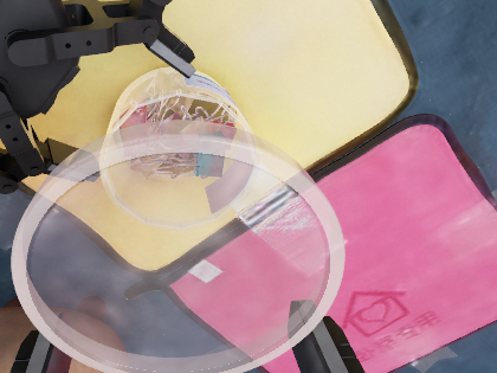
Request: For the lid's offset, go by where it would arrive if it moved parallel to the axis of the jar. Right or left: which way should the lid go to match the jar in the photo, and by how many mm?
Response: Right, 6 mm
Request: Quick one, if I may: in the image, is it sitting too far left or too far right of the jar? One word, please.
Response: left
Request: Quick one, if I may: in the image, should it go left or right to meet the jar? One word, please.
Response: right
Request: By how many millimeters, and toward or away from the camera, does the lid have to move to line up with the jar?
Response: 17 mm away from the camera.
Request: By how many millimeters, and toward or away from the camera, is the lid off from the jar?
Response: 17 mm toward the camera.
